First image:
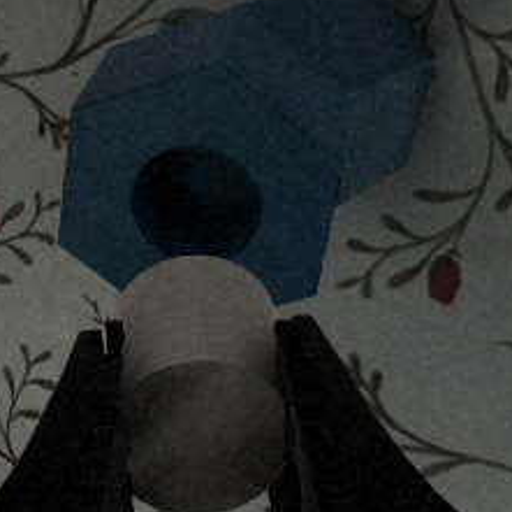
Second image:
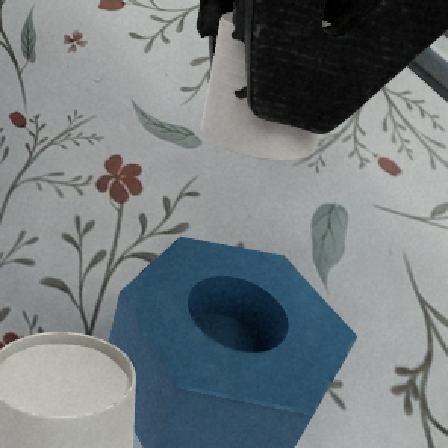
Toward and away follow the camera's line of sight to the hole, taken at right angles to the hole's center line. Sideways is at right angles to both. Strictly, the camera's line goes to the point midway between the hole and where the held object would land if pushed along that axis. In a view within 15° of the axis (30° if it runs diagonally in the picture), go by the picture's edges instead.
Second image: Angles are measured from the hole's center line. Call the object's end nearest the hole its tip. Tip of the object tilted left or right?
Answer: Right

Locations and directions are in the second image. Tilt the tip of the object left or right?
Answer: Left

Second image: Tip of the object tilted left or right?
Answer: Right

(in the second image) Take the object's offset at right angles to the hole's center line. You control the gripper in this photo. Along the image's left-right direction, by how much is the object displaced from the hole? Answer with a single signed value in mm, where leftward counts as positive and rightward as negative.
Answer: +7.4 mm

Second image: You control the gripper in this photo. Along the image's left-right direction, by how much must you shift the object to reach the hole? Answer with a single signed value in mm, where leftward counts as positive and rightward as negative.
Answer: -7.4 mm

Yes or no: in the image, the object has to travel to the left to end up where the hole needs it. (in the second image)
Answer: No

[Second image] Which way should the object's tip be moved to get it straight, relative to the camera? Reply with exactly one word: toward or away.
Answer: away

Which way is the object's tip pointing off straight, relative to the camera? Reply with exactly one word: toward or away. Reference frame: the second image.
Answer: toward

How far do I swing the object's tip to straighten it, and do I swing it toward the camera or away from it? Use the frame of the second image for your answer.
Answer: 9°, away from the camera

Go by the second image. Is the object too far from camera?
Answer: Yes
